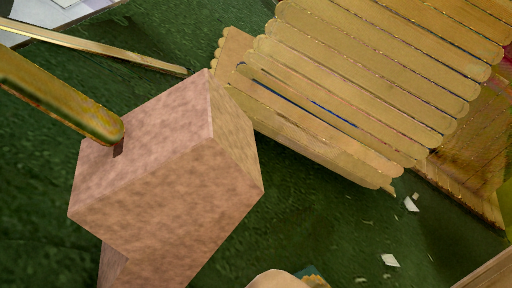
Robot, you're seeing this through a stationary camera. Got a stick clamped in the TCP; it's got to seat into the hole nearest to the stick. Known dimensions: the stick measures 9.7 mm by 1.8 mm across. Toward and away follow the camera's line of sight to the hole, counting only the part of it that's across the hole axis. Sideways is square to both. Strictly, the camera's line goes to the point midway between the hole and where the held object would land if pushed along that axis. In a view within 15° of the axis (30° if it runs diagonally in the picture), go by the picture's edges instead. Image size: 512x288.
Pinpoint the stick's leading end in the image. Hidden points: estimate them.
(122, 137)
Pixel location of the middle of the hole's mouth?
(118, 142)
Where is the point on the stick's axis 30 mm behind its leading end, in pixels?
(21, 77)
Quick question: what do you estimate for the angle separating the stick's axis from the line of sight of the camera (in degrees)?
70°
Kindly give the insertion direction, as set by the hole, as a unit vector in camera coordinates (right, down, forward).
[0.51, 0.59, 0.63]
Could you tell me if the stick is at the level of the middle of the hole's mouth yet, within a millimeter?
Yes
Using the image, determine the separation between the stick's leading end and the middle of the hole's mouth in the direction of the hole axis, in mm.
0.3 mm
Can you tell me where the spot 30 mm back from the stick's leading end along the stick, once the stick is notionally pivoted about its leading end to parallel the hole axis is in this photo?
(38, 63)
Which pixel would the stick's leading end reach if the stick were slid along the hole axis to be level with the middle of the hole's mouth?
(123, 138)
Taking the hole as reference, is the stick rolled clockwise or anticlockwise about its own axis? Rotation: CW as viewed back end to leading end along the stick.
Clockwise
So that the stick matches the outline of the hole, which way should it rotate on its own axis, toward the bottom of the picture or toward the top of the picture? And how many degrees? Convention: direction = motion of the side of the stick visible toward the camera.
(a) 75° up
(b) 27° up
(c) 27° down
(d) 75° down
b
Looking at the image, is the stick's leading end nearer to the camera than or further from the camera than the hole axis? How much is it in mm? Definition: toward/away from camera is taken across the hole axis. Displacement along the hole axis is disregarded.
Nearer, 0.4 mm
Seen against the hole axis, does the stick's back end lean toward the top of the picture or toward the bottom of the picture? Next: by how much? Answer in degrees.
Down, 10°
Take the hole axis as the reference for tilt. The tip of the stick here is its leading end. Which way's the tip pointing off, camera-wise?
Toward the camera.
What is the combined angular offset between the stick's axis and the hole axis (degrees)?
13°
